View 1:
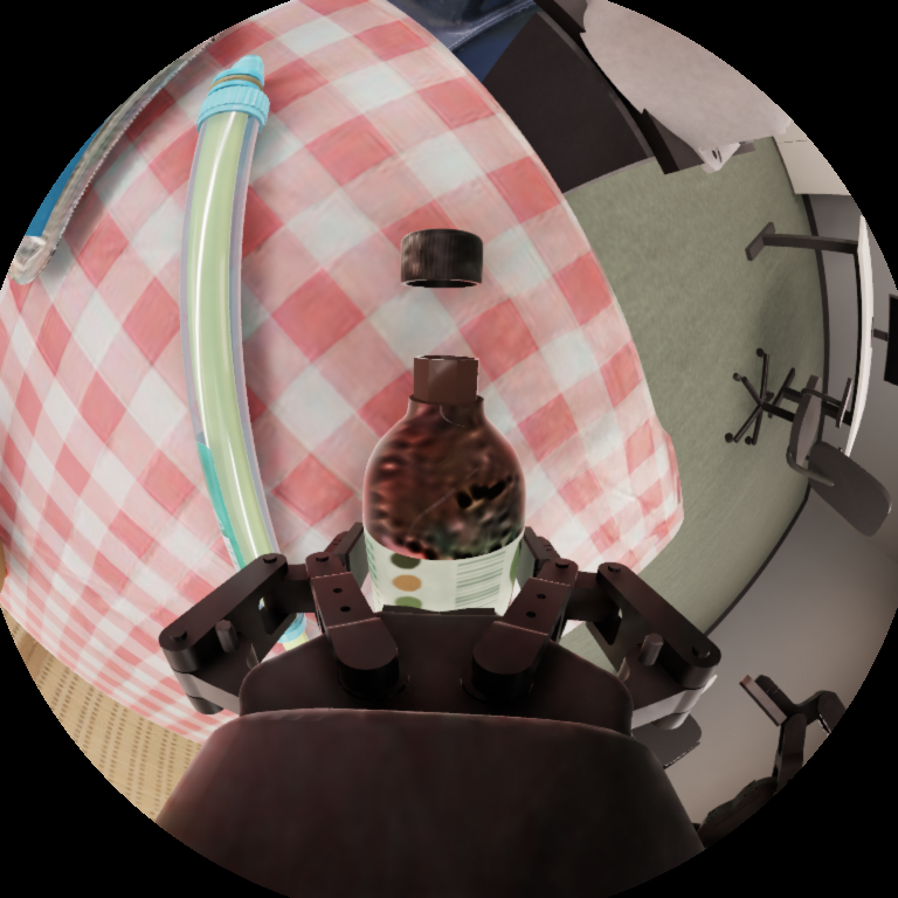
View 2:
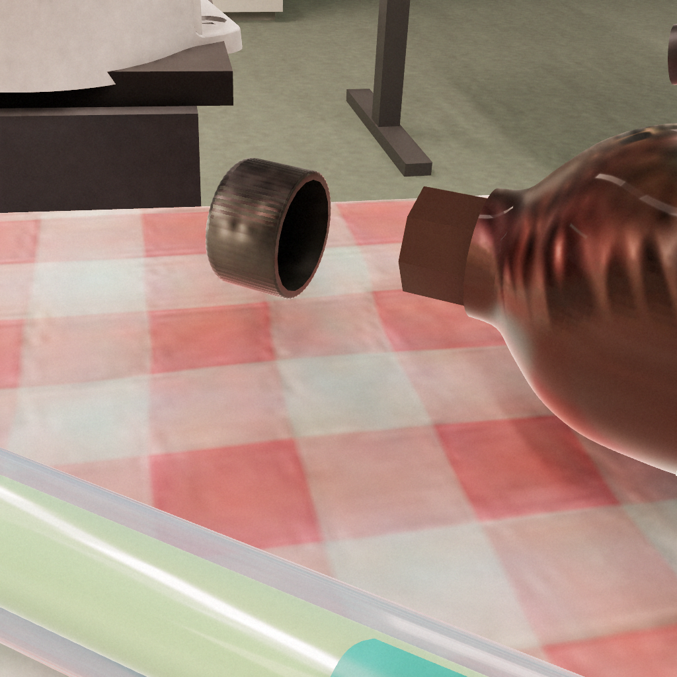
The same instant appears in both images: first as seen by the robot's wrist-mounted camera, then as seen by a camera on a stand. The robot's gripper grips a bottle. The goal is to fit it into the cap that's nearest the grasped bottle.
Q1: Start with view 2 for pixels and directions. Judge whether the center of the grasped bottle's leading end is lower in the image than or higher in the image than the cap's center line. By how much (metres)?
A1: higher, 0.005 m
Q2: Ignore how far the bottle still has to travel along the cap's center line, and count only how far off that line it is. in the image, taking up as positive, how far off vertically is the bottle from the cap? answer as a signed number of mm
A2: +5 mm
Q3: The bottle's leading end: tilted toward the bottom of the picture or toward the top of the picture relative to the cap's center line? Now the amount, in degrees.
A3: down, 1°
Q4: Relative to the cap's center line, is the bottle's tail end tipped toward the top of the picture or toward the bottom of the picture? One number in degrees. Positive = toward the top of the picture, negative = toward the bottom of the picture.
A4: +1
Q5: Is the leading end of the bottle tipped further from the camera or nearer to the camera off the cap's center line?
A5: further
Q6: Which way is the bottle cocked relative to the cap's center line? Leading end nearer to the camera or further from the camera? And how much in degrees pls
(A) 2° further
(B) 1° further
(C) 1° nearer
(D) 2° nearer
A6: A
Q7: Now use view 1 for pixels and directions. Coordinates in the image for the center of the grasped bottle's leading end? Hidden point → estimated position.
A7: (447, 357)
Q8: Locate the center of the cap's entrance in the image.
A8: (441, 284)
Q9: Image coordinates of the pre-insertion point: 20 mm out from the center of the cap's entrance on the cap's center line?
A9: (440, 339)
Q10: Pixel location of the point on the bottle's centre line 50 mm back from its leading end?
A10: (444, 488)
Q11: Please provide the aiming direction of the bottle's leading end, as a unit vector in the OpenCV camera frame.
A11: [0.03, -0.94, -0.34]
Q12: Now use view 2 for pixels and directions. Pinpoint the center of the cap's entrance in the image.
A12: (304, 236)
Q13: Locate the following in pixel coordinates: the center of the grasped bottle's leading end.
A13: (419, 239)
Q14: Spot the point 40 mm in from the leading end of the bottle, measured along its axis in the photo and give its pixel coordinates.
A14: (613, 279)
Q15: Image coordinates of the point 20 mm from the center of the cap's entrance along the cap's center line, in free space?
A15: (388, 256)
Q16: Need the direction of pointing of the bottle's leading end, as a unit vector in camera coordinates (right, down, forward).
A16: [-0.90, -0.23, 0.36]
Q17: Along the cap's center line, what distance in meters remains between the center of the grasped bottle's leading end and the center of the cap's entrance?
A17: 0.026 m
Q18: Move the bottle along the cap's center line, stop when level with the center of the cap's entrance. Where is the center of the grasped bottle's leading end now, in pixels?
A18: (307, 213)
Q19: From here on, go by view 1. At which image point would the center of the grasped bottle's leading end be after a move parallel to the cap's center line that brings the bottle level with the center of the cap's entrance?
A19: (448, 282)
